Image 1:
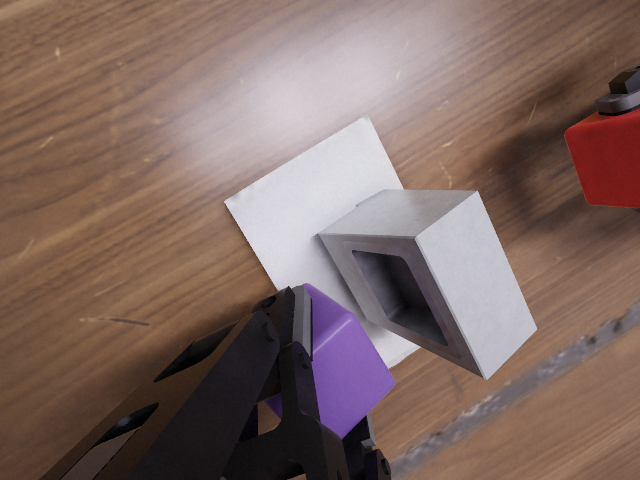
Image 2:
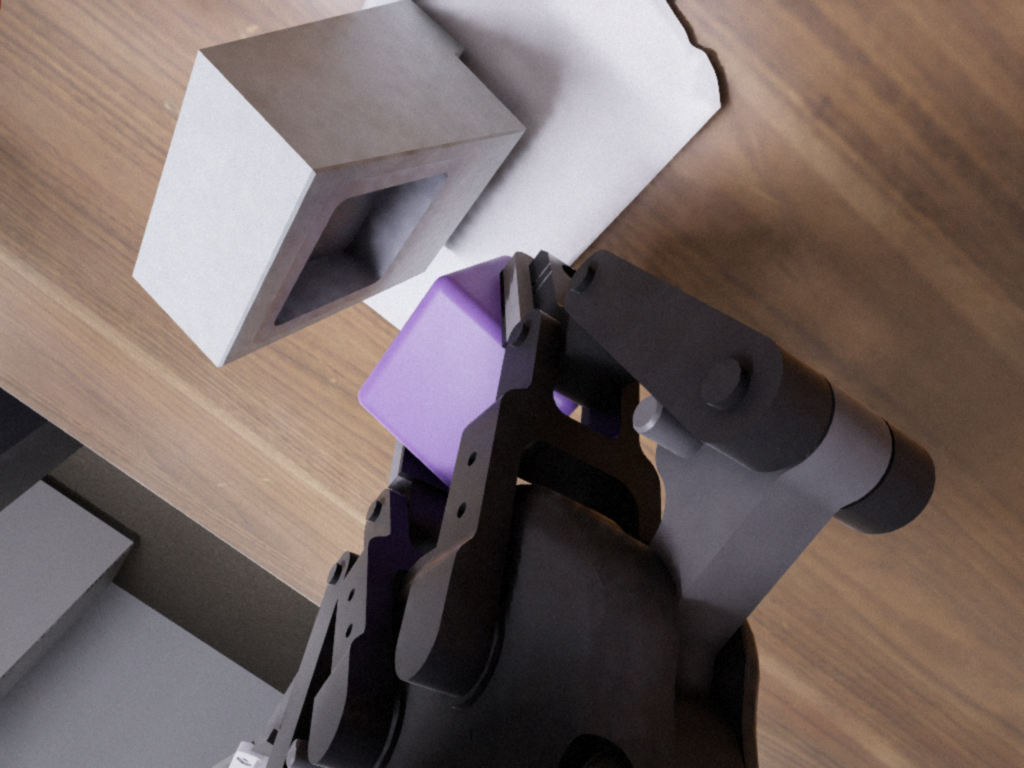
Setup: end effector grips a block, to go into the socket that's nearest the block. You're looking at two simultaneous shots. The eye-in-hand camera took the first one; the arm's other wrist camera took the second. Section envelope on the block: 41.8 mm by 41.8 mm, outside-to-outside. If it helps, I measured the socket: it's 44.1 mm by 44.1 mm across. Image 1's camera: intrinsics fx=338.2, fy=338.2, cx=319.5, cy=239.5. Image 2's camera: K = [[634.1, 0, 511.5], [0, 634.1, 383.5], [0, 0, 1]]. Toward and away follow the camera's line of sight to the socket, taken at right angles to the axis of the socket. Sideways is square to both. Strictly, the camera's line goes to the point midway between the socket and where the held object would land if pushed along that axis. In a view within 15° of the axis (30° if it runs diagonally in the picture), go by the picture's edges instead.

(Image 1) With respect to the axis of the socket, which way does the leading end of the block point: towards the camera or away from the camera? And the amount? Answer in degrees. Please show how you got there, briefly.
If it were straight, the block would be seen about 77° from end-on
It's seen about 80° from end-on
Its rear end leans 80 - 77 = 3° away from the camera, so its leading end points towards the camera
Final answer: towards, 3°

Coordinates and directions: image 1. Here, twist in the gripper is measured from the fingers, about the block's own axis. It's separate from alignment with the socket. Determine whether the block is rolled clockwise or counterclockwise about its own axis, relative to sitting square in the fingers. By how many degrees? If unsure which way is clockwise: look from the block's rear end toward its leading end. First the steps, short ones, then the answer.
Across its leading end, its midline runs from (327, 293) to (369, 358)
Square in the fingers, that would run from (327, 293) to (370, 358)
So it's rolled about 1° clockwise
Final answer: clockwise, 1°

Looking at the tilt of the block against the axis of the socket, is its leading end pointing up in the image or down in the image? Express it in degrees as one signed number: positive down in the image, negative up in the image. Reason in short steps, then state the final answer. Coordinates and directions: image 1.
Leading end at (350, 327)
30 mm back along its center line: (295, 377)
If it were straight, that would be at (292, 373)
The difference has a component of 4.6 px down in the image
At about 2.58 px/mm, that's 4.6 / 2.58 = 1.8 mm
Its rear end leans asin(1.8 / 30) = 3° that way, so its leading end points up in the image
Final answer: -3

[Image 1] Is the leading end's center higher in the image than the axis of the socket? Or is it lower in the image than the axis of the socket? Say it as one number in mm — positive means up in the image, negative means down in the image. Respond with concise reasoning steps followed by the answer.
Leading end at (350, 327), socket at (395, 293)
Gap along the axis ≈ 25.8 mm
Pushed straight in, it lands at (394, 293)
Its miss has a component of 1.3 px up in the image
Scale that way ≈ 2.3 px/mm
Offset = 1.3 / 2.3 = 0.6 mm
Final answer: 0.6

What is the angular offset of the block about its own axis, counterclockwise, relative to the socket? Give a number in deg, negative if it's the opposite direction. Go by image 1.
-10
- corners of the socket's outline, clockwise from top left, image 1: (350, 249), (403, 256), (450, 348), (389, 320)
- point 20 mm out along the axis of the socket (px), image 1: (361, 320)
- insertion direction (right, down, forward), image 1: [0.79, -0.53, 0.30]
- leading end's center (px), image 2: (432, 320)
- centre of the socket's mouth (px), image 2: (363, 248)
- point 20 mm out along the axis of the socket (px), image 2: (416, 303)
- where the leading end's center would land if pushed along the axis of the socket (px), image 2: (364, 248)
